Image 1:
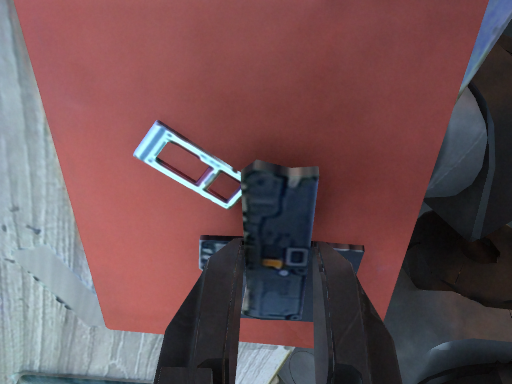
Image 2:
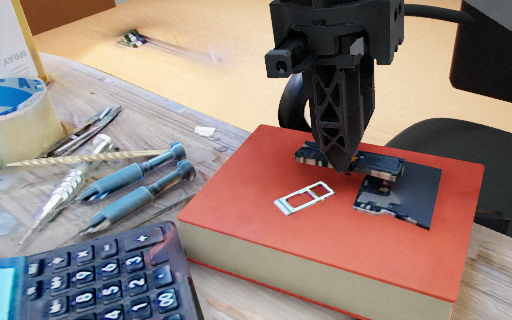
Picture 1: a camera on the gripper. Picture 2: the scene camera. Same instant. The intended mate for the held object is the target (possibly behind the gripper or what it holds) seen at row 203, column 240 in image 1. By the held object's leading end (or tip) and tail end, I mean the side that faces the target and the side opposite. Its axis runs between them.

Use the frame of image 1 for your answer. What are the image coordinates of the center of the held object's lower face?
(275, 247)
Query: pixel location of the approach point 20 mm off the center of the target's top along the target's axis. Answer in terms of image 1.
(233, 248)
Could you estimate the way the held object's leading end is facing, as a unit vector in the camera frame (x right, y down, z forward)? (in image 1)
[0.05, -0.64, 0.76]
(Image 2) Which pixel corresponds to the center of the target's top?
(334, 190)
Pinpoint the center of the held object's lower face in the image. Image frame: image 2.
(348, 162)
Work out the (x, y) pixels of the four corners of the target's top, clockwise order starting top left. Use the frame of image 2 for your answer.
(259, 122), (485, 164), (459, 302), (174, 217)
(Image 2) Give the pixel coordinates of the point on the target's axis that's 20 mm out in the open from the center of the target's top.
(334, 164)
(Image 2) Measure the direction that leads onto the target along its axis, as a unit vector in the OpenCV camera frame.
[0.08, 0.81, 0.58]
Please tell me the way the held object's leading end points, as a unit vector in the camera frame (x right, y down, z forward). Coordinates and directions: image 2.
[0.07, 0.82, 0.56]
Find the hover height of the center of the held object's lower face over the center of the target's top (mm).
14.1
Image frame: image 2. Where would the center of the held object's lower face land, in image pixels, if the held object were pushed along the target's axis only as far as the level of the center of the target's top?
(347, 180)
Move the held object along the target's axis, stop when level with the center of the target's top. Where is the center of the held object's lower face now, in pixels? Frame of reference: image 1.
(277, 216)
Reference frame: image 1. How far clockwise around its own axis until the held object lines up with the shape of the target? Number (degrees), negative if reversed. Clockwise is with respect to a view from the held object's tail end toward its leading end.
+1
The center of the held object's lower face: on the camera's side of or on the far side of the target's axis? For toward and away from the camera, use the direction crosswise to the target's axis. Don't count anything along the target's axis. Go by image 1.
far side
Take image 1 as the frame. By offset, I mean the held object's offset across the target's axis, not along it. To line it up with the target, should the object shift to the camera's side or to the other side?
the camera's side
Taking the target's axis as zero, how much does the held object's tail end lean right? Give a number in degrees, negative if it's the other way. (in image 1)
+1
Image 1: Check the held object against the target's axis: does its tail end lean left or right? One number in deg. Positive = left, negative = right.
-1
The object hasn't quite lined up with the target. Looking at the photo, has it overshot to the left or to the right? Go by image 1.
It has overshot to the right.
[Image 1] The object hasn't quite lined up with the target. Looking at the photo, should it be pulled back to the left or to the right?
It should be pulled back to the left.
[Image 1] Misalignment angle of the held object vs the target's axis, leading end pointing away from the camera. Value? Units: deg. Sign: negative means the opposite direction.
0
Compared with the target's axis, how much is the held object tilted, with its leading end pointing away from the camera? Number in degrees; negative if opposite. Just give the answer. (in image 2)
-1
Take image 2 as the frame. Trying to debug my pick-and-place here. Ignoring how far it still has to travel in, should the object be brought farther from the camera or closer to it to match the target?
Closer
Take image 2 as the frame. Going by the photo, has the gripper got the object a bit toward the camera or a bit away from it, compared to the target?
A bit away from the camera, 10.5 mm.
